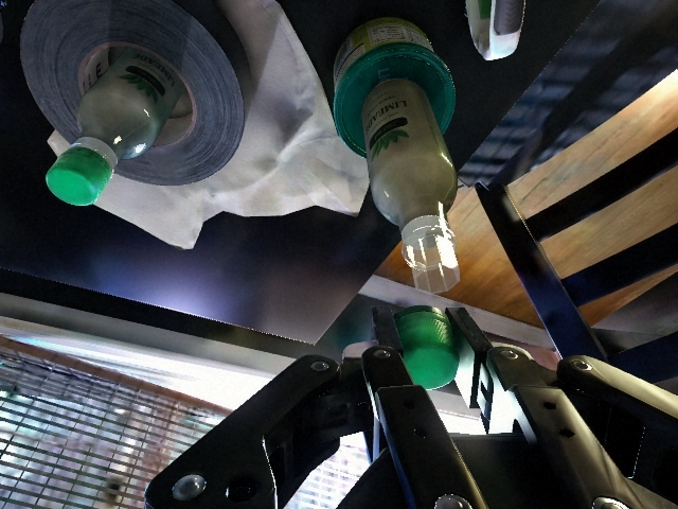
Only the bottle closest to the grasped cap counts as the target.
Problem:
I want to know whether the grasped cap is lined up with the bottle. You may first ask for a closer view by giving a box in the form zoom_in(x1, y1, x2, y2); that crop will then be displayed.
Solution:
zoom_in(320, 220, 500, 400)
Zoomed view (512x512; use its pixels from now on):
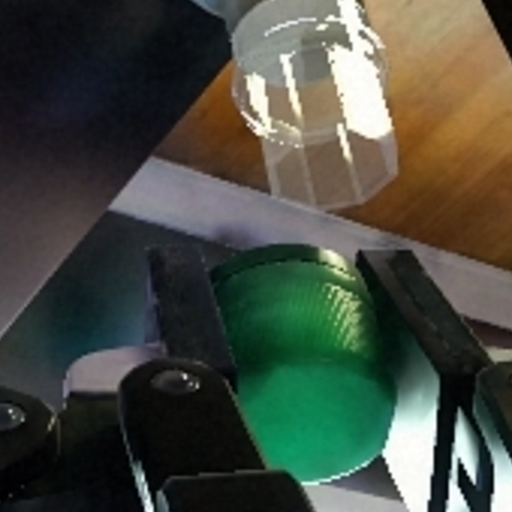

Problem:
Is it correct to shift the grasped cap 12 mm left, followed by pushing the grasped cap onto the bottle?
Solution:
No. That move goes the wrong way. Tilt the grasped cap's tail end 11.0 degrees farther from the camera, pivoting on its leading end. Shift the grasped cap 12 mm right. Then push it straight on.

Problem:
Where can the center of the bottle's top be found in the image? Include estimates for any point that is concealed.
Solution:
[332, 169]

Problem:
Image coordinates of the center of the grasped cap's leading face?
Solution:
[278, 309]

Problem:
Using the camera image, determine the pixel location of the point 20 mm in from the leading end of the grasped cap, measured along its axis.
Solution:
[301, 421]

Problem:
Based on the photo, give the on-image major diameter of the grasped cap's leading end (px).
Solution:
181 px

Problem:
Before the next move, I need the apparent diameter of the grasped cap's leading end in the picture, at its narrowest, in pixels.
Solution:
127 px

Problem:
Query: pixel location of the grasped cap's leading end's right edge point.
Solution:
[368, 291]

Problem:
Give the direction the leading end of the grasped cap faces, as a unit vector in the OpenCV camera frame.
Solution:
[0.01, -0.57, 0.82]

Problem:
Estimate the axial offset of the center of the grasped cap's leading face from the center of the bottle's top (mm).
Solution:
23 mm

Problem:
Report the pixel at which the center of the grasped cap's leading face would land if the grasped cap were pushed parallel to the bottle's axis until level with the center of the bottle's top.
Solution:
[255, 185]

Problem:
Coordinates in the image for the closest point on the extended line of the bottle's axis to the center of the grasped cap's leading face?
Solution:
[363, 293]

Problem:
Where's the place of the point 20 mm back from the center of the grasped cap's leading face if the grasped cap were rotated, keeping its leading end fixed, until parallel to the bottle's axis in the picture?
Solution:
[303, 438]

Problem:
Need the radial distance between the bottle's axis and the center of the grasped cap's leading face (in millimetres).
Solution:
12 mm
